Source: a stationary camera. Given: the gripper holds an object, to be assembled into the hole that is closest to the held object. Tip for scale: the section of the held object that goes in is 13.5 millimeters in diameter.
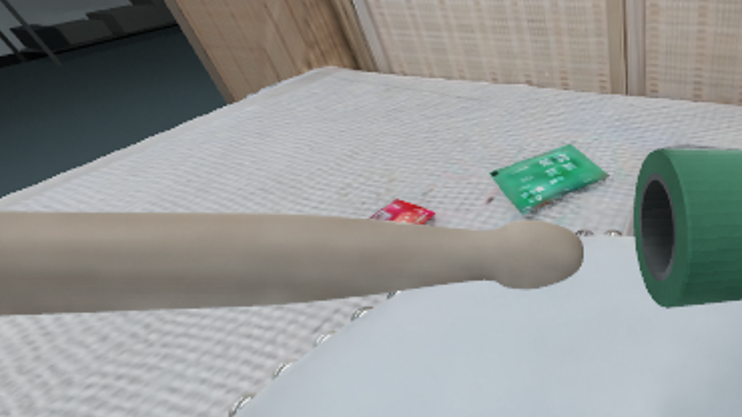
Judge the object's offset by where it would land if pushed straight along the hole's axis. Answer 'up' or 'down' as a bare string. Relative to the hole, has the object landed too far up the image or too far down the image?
down
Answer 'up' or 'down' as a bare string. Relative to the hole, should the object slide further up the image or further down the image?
up
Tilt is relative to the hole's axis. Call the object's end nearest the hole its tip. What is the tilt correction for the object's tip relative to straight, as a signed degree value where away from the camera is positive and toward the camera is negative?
+2°
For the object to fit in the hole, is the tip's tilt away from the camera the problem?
No
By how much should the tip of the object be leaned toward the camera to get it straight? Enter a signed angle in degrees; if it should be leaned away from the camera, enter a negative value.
-2°
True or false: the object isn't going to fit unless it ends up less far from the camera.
True
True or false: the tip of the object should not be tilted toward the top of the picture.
False
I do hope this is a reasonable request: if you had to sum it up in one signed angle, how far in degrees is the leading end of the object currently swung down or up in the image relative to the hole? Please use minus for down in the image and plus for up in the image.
-2°
